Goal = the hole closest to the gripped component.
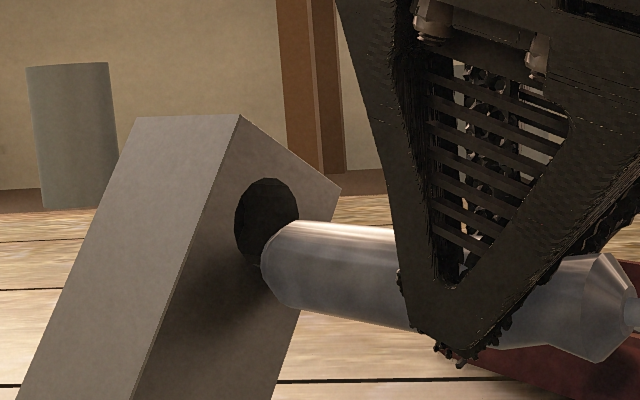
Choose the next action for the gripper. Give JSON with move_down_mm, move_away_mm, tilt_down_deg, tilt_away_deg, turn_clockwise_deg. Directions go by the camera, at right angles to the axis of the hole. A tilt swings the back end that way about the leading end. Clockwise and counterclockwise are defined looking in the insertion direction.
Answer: {"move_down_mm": -10.1, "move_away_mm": -3.2, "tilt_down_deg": 0, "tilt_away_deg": 0, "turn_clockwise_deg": 0}
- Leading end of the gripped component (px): [278, 260]
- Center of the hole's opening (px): [267, 222]
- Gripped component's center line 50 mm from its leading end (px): [431, 282]
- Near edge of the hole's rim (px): [234, 217]
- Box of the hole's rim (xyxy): [234, 177, 298, 267]
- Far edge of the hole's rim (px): [298, 227]
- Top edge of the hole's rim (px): [273, 177]
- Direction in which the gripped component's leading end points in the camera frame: [-0.75, -0.05, 0.66]
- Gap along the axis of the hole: 3 mm
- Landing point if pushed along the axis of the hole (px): [271, 259]
